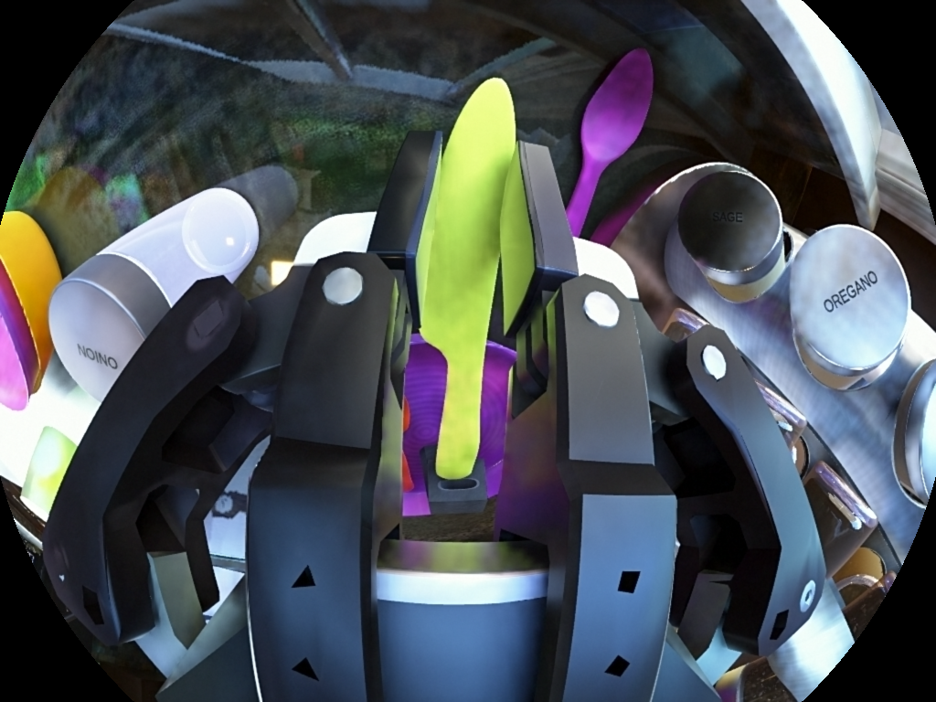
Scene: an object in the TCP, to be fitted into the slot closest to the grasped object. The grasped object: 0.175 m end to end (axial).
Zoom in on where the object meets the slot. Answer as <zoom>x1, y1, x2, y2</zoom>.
<zoom>400, 410, 520, 530</zoom>
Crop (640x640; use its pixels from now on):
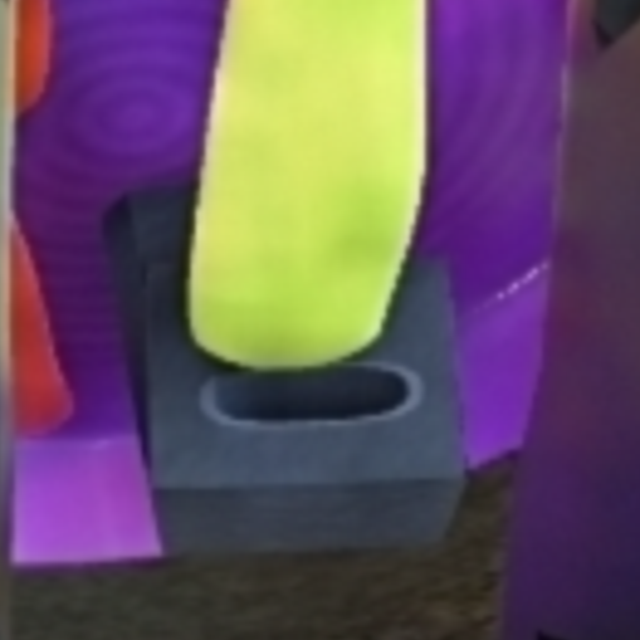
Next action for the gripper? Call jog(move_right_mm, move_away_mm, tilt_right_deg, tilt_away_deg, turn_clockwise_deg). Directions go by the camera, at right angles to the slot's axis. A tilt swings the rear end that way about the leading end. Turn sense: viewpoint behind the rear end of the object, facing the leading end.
jog(3.1, -0.4, -1, -6, 0)
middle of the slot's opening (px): (311, 394)
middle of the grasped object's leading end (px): (285, 358)
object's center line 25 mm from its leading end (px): (297, 246)
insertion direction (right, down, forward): [-0.06, 0.65, 0.76]
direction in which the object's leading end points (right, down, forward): [-0.08, 0.72, 0.69]
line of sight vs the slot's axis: 18°
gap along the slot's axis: 1.0 cm
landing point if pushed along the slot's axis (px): (283, 388)
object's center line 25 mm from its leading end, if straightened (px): (292, 270)
